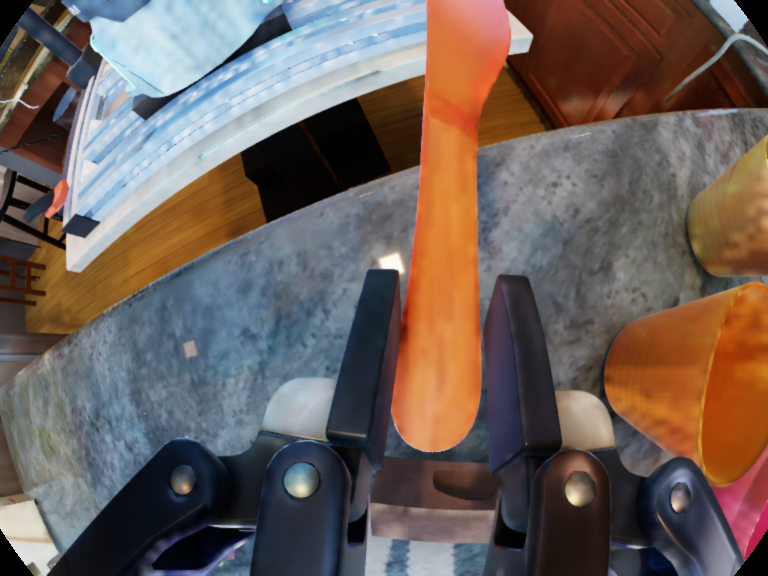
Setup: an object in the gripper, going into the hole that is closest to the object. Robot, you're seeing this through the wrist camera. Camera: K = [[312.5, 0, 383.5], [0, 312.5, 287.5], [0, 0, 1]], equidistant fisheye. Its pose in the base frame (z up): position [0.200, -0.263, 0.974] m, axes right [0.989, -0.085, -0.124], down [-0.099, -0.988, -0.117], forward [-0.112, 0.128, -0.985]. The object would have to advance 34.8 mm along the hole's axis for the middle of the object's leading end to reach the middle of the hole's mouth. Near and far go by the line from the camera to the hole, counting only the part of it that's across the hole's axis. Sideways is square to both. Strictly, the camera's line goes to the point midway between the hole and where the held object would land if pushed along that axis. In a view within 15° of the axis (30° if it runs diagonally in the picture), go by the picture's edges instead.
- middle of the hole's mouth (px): (470, 485)

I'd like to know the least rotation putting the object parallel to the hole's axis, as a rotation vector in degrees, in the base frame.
[14, -2, 0]
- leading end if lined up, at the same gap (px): (492, 432)

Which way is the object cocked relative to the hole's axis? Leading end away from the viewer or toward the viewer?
toward

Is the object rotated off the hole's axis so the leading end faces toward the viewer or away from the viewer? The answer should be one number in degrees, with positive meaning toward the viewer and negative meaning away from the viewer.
+13

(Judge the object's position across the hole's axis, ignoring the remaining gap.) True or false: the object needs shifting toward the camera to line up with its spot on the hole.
False

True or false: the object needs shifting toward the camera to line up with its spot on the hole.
False

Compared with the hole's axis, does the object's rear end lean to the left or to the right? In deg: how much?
left, 3°
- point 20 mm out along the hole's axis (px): (482, 458)
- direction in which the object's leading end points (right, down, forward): [-0.04, 0.98, 0.21]
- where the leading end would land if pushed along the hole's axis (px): (418, 496)
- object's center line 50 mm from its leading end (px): (448, 276)
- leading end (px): (428, 445)

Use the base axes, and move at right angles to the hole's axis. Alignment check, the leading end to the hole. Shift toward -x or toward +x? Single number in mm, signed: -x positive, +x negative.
-20.1

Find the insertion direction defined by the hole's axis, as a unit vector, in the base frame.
[-0.14, -0.83, -0.53]

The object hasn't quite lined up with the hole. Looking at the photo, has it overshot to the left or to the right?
It has overshot to the left.

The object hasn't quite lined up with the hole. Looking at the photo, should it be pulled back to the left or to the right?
It should be pulled back to the right.
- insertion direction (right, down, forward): [-0.01, 0.90, 0.43]
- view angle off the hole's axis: 31°

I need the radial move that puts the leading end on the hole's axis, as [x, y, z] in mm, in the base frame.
[20.1, -0.1, -5.3]
